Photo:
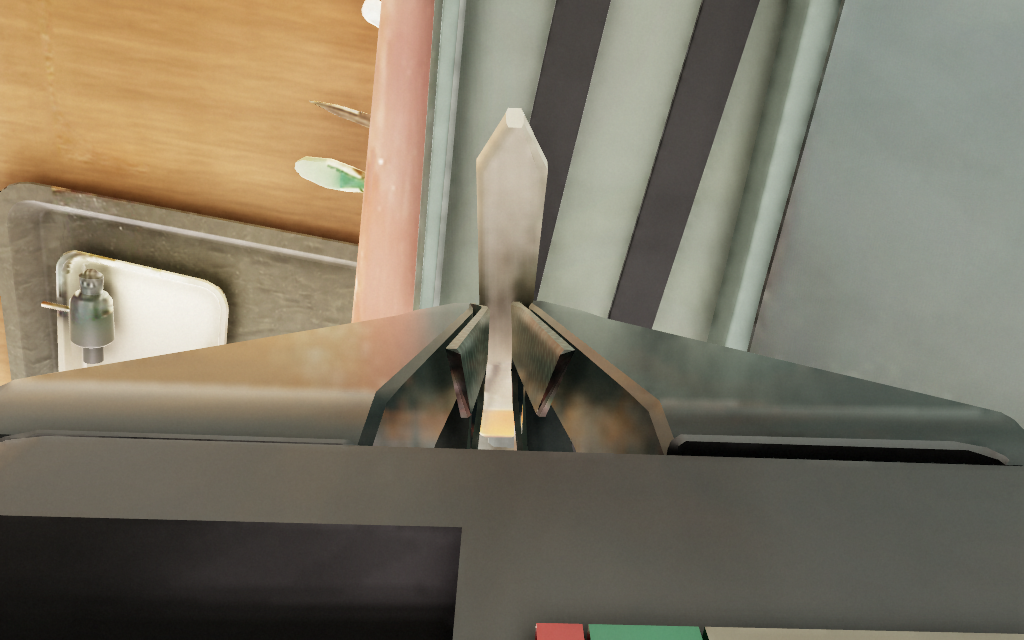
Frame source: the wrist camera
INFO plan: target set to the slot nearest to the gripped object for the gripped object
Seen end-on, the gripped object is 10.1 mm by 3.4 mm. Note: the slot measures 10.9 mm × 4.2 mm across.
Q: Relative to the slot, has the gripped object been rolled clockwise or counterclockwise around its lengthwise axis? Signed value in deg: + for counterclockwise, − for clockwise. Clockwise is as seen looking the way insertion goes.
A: 4
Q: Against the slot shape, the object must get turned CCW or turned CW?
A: CW
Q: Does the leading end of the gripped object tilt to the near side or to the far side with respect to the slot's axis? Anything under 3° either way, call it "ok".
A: far side
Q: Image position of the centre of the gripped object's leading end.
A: [498, 430]
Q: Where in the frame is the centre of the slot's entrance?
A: [511, 439]
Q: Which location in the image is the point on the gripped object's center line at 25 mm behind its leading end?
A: [501, 378]
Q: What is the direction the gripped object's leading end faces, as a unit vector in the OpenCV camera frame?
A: [-0.04, 0.55, 0.83]
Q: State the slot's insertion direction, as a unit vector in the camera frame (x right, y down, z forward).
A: [-0.04, 0.64, 0.76]
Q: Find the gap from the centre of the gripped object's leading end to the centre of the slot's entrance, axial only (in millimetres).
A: 5
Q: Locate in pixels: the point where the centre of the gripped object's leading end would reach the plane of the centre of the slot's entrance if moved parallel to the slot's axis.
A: [498, 441]
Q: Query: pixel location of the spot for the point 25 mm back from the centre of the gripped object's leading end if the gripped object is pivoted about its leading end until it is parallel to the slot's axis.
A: [501, 366]
